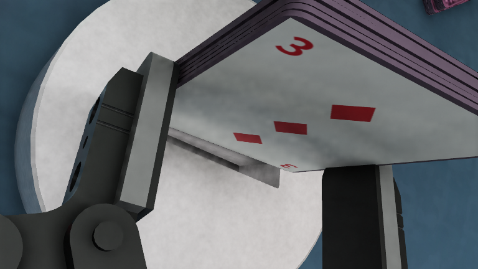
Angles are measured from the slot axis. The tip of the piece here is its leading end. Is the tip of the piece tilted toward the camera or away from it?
away
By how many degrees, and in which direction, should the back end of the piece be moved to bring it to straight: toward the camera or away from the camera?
4°, away from the camera
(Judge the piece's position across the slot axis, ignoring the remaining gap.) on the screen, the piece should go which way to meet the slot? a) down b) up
a
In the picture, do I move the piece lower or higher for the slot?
Move it lower in the picture.
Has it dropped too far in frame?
No
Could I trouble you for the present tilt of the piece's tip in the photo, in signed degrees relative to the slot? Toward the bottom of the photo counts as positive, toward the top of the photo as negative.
+2°
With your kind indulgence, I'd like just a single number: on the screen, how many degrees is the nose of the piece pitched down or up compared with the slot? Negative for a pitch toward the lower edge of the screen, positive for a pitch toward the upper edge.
-2°
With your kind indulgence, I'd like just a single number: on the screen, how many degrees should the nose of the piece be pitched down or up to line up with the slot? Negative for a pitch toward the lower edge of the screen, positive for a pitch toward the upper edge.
+2°
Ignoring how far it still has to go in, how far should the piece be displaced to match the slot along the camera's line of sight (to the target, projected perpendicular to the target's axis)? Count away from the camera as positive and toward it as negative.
+6.0 mm
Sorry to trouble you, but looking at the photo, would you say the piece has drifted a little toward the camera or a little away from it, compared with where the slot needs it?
toward
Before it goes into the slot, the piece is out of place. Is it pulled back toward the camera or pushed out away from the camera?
Pulled back
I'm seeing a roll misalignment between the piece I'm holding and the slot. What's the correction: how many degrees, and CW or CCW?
2° CW
